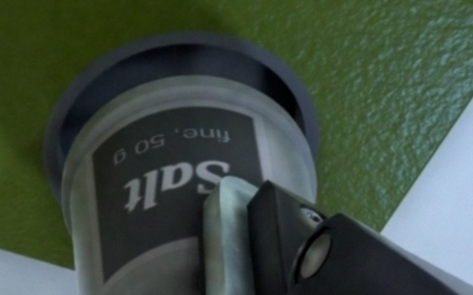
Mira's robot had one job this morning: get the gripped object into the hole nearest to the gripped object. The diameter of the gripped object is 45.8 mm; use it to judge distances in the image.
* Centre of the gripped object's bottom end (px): (188, 182)
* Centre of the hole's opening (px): (182, 150)
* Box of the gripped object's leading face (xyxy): [62, 72, 312, 283]
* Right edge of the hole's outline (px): (305, 128)
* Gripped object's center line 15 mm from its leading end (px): (194, 230)
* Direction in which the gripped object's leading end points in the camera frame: [-0.09, -0.48, 0.87]
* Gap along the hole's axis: 11 mm
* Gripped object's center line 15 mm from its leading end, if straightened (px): (197, 235)
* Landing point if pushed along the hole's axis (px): (181, 146)

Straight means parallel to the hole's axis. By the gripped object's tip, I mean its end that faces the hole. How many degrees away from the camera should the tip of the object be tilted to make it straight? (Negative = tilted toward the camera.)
-4°

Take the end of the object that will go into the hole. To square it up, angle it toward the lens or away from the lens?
Toward the lens

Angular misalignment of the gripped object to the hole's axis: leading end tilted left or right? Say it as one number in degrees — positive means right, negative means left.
1

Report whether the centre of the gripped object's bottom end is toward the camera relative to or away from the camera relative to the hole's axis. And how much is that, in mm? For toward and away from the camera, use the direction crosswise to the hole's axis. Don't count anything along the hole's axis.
1 mm toward
